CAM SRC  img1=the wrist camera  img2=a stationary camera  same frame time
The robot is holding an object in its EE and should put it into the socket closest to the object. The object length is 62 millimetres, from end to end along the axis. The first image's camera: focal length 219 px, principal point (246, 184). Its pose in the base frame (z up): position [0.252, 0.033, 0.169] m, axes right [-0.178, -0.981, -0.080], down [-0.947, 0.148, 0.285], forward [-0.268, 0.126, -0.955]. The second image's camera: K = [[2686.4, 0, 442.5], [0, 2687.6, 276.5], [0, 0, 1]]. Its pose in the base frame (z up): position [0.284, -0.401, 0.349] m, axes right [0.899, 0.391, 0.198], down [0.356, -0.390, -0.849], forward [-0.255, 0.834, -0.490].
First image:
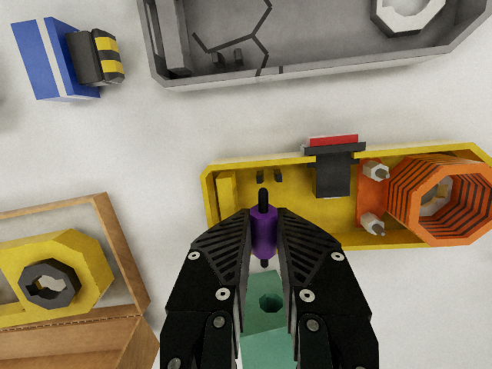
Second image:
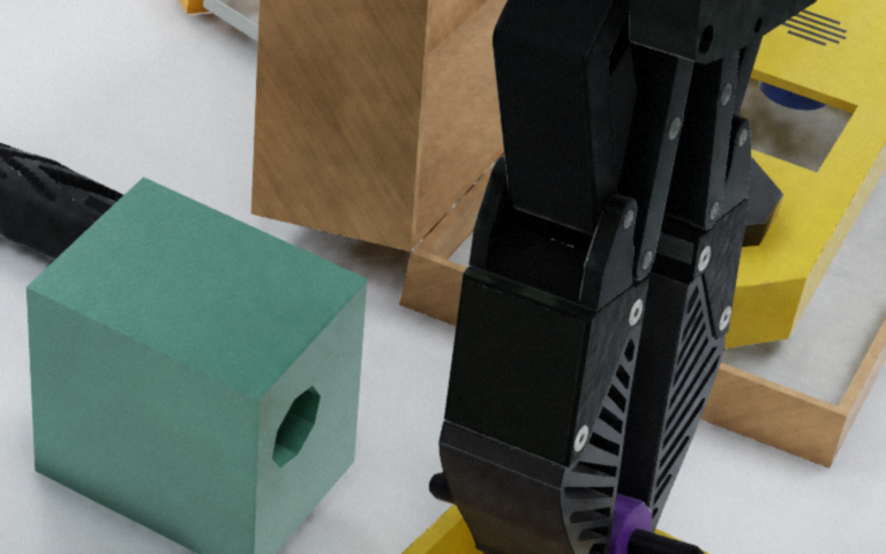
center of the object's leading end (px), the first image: (264, 265)
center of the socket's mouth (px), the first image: (270, 302)
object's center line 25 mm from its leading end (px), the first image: (263, 238)
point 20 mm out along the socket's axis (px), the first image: (269, 279)
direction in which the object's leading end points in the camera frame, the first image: [0.05, 0.88, 0.48]
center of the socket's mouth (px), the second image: (296, 427)
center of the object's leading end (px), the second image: (432, 483)
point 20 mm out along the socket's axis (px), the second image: (377, 465)
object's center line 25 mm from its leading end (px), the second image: (537, 514)
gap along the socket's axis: 32 mm
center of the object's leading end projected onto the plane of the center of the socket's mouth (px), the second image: (302, 420)
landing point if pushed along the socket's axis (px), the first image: (267, 303)

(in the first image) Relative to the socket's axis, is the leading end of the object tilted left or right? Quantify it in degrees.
3° left

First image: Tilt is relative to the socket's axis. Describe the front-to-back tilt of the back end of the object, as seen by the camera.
Leaning toward the camera

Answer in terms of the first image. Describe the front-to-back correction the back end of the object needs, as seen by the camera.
Leaning away from the camera

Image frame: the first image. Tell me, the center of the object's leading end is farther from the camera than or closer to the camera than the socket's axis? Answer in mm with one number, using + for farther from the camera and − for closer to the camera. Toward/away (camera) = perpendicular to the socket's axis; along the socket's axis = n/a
0

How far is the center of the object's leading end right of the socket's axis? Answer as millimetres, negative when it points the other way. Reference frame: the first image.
-2

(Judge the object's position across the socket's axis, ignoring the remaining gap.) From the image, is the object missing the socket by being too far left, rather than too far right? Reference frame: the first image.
Yes

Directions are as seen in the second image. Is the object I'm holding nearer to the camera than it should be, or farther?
It's farther than it should be.

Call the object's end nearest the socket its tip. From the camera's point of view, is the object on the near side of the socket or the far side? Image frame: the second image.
The far side.
